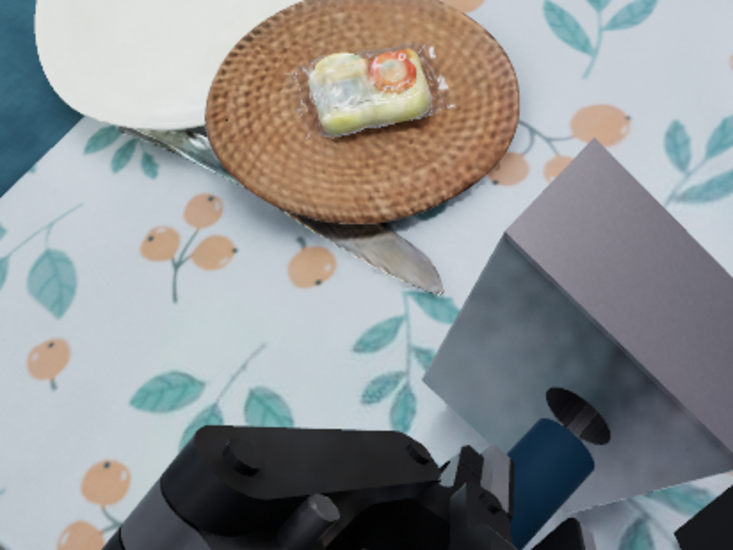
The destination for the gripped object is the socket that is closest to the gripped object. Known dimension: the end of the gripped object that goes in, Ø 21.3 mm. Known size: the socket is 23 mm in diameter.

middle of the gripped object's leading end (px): (565, 445)
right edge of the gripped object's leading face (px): (593, 470)
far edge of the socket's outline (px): (567, 428)
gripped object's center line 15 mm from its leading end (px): (531, 482)
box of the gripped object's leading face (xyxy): [537, 417, 595, 472]
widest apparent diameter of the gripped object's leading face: 75 px
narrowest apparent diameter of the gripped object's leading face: 27 px
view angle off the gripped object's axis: 69°
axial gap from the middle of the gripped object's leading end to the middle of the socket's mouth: 9 mm
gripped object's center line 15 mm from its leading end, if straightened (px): (533, 483)
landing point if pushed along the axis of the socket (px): (584, 422)
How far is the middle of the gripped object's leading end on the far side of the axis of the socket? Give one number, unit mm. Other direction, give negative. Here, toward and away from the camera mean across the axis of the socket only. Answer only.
0
